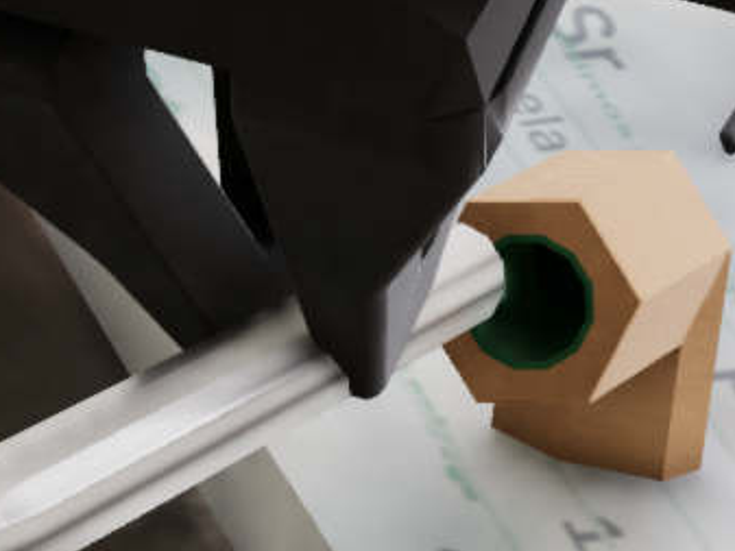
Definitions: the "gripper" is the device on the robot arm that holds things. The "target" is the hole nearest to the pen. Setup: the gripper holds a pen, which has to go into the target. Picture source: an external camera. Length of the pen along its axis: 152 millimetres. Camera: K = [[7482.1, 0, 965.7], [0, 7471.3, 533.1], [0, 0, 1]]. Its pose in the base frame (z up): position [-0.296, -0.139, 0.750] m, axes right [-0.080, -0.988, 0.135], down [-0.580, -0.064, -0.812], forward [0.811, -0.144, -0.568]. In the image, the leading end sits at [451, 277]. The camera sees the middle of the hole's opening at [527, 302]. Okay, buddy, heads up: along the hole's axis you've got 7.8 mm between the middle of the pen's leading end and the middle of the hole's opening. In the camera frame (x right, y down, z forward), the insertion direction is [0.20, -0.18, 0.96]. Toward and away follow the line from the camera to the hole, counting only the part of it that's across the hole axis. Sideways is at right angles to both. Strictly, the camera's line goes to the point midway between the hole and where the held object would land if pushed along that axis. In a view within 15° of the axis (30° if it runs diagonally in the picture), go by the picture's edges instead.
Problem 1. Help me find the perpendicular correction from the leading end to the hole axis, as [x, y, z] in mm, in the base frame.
[-2.7, -5.0, -1.9]
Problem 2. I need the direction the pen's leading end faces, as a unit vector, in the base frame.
[0.87, -0.32, -0.38]
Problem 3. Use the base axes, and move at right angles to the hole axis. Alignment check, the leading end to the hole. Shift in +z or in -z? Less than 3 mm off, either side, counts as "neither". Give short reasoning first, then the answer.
Move down in the image ≈ 5.4 mm, along [-0.50, -0.55, -0.67]
Move away from the camera ≈ -2.7 mm, along [0.01, 0.77, -0.64]
z: 5.4 × -0.67 + -2.7 × -0.64 = -1.9 mm
So: neither
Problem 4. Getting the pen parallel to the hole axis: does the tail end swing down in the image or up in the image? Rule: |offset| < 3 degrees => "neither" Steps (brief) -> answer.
Leading end at [451, 277]
50 mm back along its center line: [295, 360]
If it were straight, that would be at [293, 363]
The difference has a component of 1.4 px up in the image
At about 11.84 px/mm, that's 1.4 / 11.84 = 0.1 mm
Its tail end leans asin(0.1 / 50) = 0° that way
So: neither
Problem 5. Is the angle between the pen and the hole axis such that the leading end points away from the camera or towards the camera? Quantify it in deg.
0 degrees
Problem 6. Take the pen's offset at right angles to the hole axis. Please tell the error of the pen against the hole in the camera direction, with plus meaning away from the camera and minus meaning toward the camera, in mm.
+2.7 mm
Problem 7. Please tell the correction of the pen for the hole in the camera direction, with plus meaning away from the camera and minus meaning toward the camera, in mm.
-2.7 mm
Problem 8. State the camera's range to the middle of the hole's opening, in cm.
68.9 cm
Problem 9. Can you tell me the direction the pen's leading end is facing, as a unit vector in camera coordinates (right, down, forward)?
[0.20, -0.17, 0.96]
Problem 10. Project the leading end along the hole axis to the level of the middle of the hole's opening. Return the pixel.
[474, 264]
